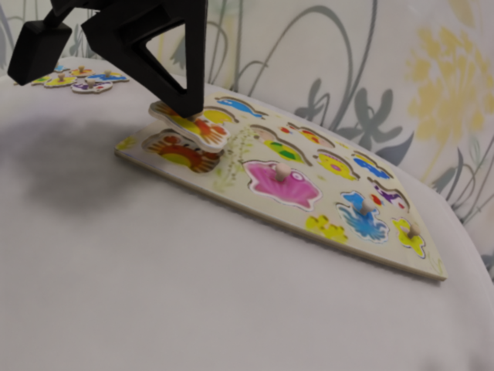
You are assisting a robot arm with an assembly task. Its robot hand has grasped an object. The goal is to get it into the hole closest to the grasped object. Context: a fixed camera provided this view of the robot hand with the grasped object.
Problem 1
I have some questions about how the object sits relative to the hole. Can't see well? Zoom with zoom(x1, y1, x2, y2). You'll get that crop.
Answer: zoom(90, 0, 280, 190)
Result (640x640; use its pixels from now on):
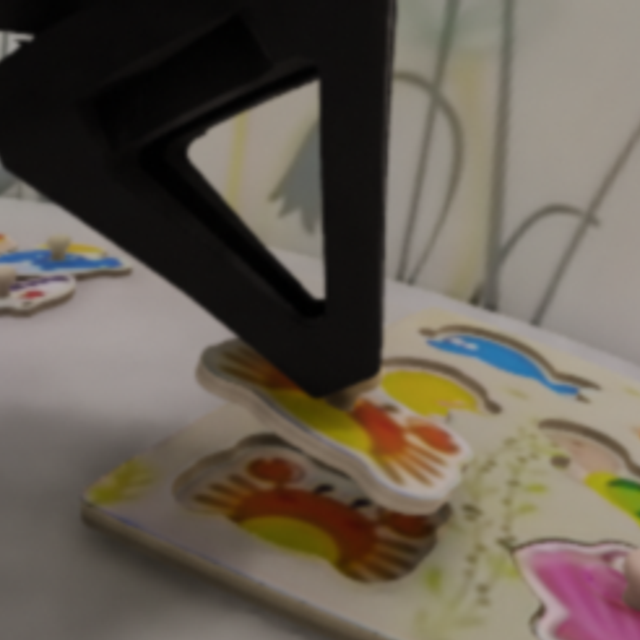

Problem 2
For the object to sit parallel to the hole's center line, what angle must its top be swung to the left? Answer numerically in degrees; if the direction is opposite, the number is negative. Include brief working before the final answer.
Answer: Leading end at x=337, y=418
10 mm back along its center line: x=358, y=378
If it were straight, that would be at x=346, y=374
The difference has a component of 12.3 px to the right
At about 4.89 px/mm, that's 12.3 / 4.89 = 2.5 mm
Its top leans asin(2.5 / 10) = 14° that way, so its leading end points to the left
=> 14

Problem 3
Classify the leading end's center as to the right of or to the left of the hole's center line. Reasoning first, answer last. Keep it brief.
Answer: Leading end at x=337, y=418, hole at x=315, y=495
Gap along the axis ≈ 19.5 mm
Pushed straight in, it lands at x=323, y=497
Its miss has a component of 8.1 px to the right
Scale that way ≈ 4.45 px/mm
Offset = 8.1 / 4.45 = 1.8 mm
=> Right

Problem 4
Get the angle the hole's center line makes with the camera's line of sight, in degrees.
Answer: 60
